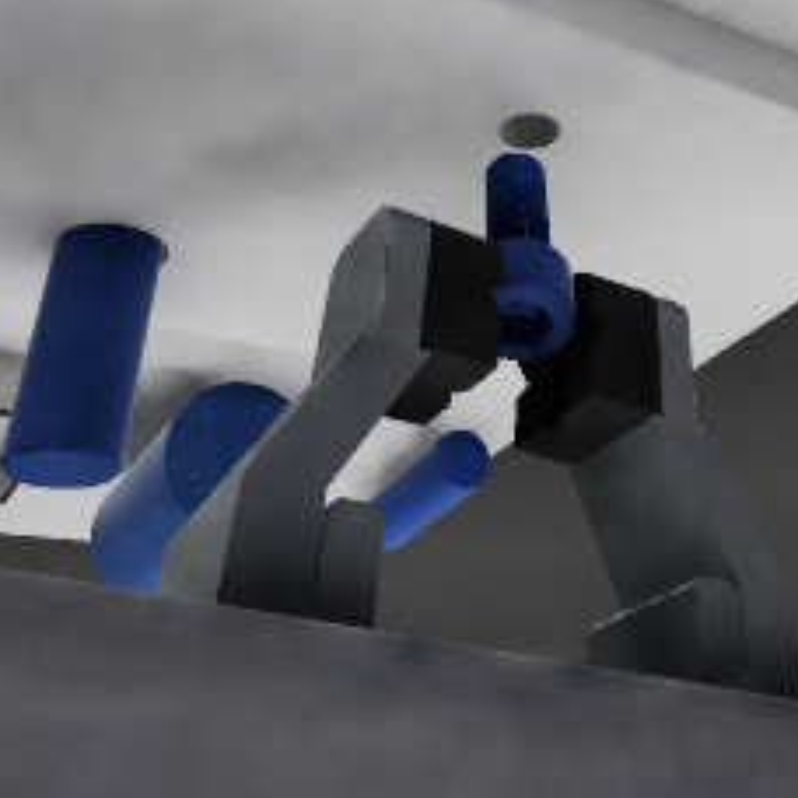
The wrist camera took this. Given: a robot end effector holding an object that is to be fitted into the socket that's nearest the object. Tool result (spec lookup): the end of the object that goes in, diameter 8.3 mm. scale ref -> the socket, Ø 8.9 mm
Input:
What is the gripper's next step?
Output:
Tilt the object's back end 18.1° to the far side, pivoting on its leading end. Shift the object 2.4 mm right and 5.3 mm to the far side. Then slide it straight in.
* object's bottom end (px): (515, 173)
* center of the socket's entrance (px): (529, 132)
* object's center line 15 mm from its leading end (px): (517, 246)
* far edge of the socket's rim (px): (530, 149)
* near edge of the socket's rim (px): (529, 114)
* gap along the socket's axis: 10.7 mm
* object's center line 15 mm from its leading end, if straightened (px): (518, 269)
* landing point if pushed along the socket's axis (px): (512, 111)
